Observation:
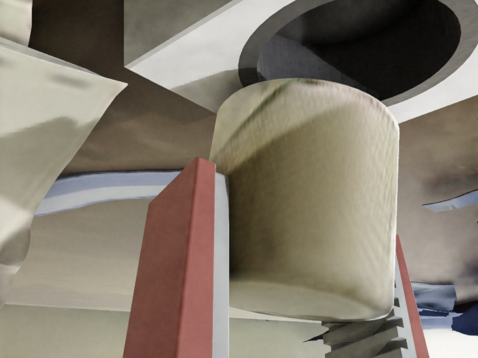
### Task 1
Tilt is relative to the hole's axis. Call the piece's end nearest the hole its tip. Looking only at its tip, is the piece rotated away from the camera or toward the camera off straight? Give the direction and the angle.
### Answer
Away from the camera, 3.6°
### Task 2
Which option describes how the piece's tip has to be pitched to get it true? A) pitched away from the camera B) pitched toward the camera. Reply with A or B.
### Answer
B
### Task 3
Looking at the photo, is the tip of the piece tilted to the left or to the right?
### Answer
To the right.
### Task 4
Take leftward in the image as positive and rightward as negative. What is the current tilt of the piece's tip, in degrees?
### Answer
-12.1°
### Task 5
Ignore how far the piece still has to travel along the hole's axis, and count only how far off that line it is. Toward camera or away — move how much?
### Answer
10 mm toward the camera.
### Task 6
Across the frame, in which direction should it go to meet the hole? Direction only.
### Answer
right
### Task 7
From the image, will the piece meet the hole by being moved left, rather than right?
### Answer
No
